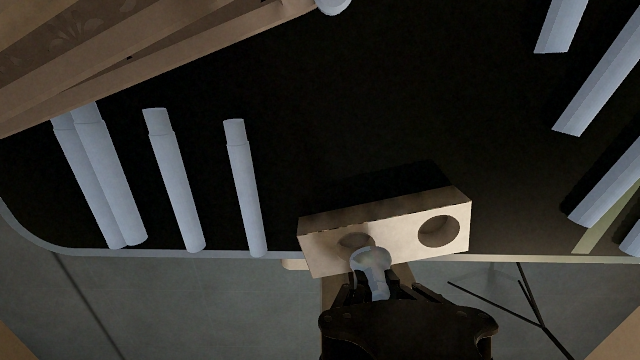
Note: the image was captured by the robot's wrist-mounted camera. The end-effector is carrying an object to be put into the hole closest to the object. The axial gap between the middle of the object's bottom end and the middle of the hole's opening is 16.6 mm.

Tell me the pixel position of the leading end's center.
(369, 259)
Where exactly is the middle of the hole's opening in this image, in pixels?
(355, 247)
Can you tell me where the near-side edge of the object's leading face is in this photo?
(367, 246)
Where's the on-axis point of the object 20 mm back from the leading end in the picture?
(375, 281)
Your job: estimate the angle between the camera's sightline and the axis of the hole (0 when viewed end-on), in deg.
44.0
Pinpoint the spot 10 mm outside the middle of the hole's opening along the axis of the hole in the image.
(357, 255)
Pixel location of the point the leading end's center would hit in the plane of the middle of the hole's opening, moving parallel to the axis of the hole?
(366, 245)
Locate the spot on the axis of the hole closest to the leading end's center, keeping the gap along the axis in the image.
(358, 261)
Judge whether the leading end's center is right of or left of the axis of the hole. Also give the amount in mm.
9.9 mm right
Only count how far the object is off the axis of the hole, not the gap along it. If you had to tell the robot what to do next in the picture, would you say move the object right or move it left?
I'd say move it left.
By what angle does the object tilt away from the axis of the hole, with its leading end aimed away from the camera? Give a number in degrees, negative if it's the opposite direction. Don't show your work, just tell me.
-8.3
